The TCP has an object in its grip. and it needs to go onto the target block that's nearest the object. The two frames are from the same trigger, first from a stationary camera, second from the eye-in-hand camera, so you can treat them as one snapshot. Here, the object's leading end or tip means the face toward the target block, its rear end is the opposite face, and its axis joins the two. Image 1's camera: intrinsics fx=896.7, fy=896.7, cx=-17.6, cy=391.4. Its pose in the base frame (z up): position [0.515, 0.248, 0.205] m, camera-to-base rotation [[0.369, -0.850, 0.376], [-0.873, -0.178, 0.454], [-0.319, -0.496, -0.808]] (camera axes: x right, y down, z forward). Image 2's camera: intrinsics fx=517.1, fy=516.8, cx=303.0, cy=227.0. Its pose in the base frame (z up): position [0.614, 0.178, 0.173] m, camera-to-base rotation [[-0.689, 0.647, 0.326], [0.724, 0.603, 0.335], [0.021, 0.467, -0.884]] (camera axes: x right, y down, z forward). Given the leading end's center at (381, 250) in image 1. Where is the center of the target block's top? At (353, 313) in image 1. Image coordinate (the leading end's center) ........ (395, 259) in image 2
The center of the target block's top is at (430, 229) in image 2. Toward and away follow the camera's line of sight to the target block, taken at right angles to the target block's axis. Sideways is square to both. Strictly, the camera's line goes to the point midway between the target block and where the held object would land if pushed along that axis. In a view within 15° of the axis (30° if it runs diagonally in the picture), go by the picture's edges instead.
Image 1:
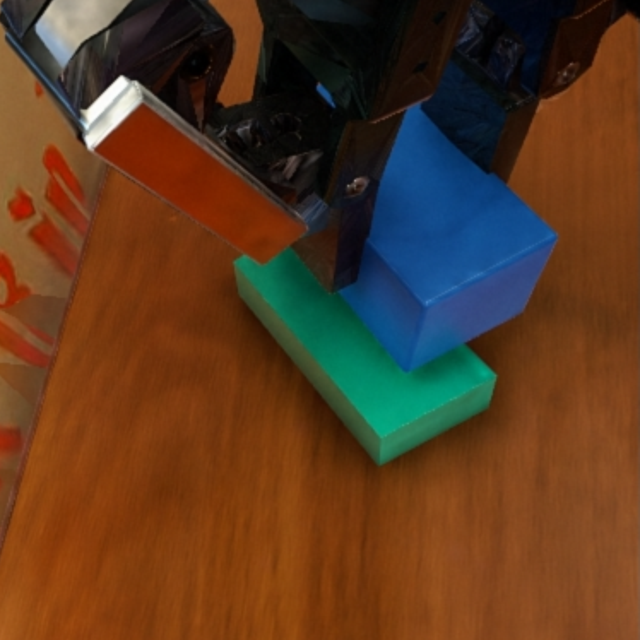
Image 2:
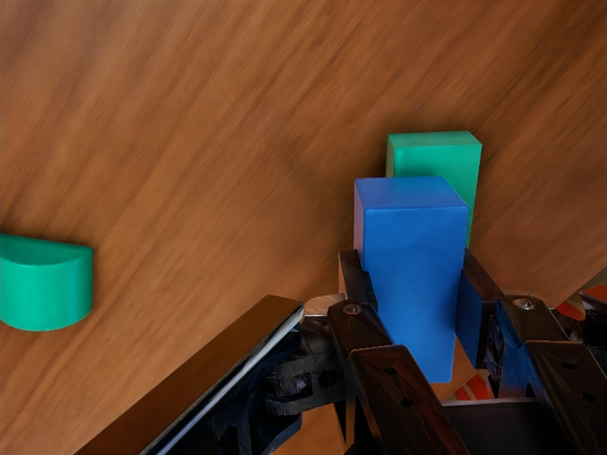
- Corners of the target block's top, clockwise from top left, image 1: (231, 260), (330, 206), (498, 375), (380, 439)
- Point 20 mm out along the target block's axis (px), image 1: (354, 261)
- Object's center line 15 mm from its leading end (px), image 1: (389, 212)
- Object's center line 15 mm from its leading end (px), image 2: (403, 279)
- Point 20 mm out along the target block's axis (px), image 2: (446, 259)
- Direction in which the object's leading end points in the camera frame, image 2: [-0.01, -0.38, 0.93]
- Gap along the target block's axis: 5.2 mm
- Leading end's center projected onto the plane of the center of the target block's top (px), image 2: (392, 251)
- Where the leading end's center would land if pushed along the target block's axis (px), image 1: (380, 263)
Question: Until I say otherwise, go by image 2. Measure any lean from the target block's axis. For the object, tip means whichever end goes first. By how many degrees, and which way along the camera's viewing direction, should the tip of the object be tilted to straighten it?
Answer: 6° toward the camera
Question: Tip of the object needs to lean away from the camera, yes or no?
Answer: No
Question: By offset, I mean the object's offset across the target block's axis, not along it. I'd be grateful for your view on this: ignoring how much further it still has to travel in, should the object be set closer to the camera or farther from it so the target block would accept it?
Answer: closer
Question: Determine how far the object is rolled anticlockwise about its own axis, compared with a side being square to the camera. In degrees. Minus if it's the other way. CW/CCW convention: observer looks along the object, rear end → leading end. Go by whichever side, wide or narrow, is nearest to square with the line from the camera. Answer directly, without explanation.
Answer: -22
